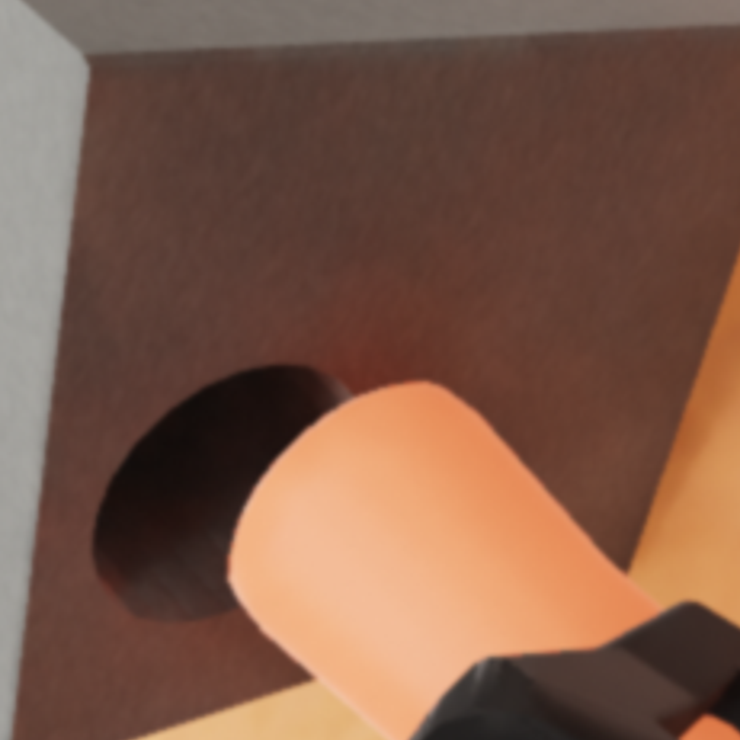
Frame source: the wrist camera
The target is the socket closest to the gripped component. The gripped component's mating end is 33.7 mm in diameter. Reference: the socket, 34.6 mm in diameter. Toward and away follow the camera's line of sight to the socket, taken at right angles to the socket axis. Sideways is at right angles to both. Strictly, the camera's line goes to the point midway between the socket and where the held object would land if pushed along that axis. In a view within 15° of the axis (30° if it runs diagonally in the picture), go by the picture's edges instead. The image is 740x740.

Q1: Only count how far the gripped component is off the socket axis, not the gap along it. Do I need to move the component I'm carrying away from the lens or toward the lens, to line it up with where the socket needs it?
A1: I need to move it toward the lens.

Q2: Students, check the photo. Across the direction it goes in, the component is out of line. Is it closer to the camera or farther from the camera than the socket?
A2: Farther

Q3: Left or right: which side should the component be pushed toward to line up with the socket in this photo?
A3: left

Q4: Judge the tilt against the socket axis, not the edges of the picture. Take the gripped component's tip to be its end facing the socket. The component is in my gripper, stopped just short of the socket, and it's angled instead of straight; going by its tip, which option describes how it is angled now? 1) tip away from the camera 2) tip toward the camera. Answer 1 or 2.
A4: 2

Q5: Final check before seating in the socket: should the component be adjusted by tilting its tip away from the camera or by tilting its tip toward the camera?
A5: It should be adjusted by tilting its tip 12° away from the camera.

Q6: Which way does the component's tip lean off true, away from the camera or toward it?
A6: Toward
